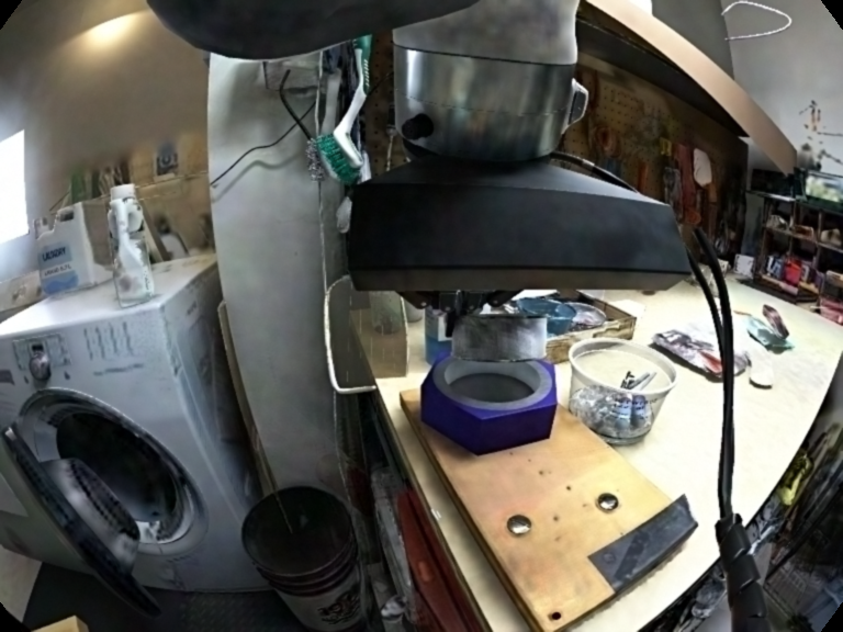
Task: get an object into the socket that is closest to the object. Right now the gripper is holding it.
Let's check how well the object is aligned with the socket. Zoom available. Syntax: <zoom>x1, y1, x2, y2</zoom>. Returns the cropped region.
<zoom>430, 300, 600, 470</zoom>
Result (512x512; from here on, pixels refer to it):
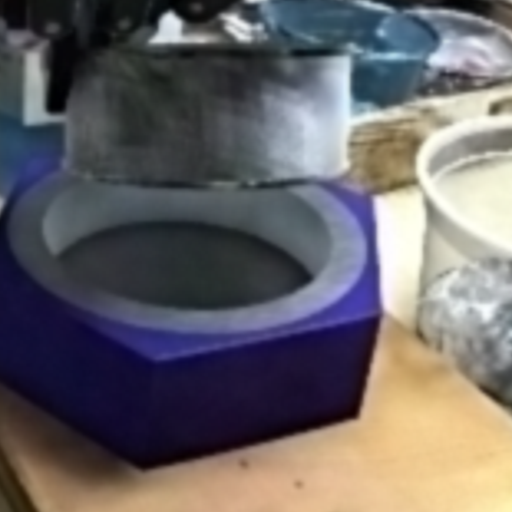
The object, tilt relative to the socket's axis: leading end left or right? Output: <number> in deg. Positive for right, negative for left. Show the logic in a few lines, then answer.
Leading end at (205, 167)
30 mm back along its center line: (207, 64)
If it were straight, that would be at (213, 71)
The difference has a component of 6.8 px left
At about 3.49 px/mm, that's 6.8 / 3.49 = 1.9 mm
Its top leans asin(1.9 / 30) = 4° that way, so its leading end points right
Answer: 4
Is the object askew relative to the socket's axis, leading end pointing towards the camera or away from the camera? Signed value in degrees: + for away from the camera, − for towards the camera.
-18
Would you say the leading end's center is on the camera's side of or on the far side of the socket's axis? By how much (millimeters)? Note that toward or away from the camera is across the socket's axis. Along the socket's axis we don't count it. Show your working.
Leading end at (205, 167), socket at (188, 228)
Gap along the axis ≈ 18.2 mm
Pushed straight in, it lands at (200, 221)
Its miss has a component of 8.0 px away from the camera
Scale that way ≈ 1.66 px/mm
Offset = 8.0 / 1.66 = 4.8 mm
Answer: 4.8 mm to the far side
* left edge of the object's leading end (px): (63, 164)
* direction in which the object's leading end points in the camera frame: [0.00, 1.00, 0.04]
